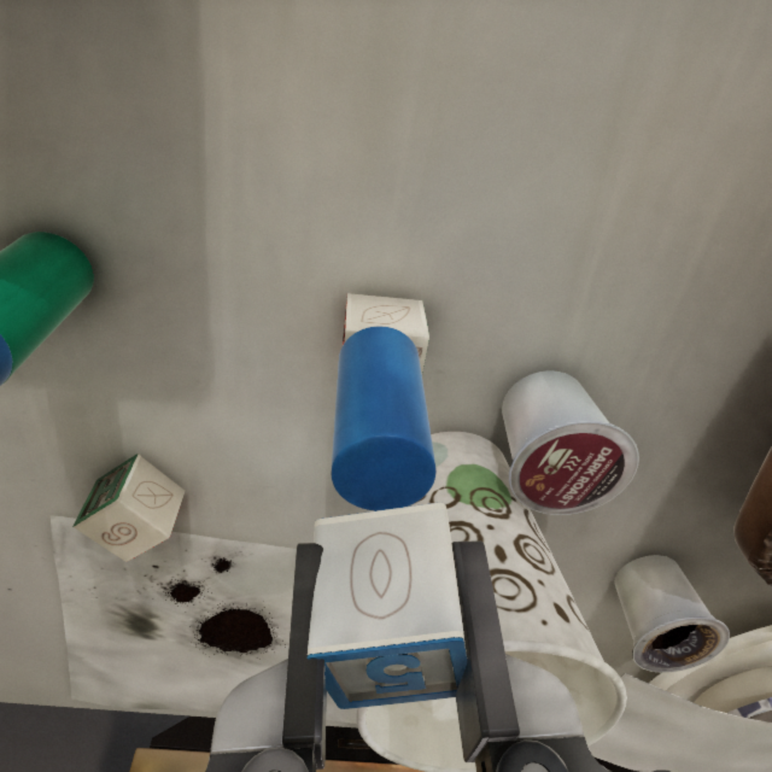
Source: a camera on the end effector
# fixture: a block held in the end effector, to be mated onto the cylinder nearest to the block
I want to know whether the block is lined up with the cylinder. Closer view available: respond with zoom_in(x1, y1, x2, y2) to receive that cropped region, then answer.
zoom_in(210, 370, 580, 740)
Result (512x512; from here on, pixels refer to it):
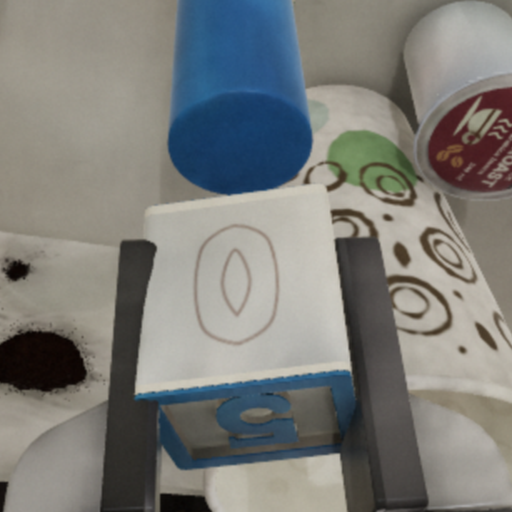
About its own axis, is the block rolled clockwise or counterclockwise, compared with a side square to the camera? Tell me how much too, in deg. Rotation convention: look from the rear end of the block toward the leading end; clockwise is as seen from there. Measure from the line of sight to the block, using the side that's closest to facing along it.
8° counterclockwise
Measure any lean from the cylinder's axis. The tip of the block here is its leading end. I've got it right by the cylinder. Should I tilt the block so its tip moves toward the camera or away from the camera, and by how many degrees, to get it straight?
Tip away from the camera, 9°
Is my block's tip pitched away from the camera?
No.
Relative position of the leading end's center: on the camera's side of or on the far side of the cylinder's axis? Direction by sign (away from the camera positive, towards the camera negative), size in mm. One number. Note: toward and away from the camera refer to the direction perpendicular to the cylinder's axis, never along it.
-3
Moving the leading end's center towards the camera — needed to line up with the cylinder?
no
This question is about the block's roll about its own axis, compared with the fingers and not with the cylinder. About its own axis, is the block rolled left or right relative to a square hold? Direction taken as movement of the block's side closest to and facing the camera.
left
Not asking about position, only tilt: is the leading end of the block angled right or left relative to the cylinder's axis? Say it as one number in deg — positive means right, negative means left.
0
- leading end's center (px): (248, 243)
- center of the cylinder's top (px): (240, 146)
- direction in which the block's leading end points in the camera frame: [-0.04, -0.69, 0.72]
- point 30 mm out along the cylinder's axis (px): (246, 271)
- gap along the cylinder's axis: 26 mm
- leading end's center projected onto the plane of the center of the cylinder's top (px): (242, 135)
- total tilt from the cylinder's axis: 9°
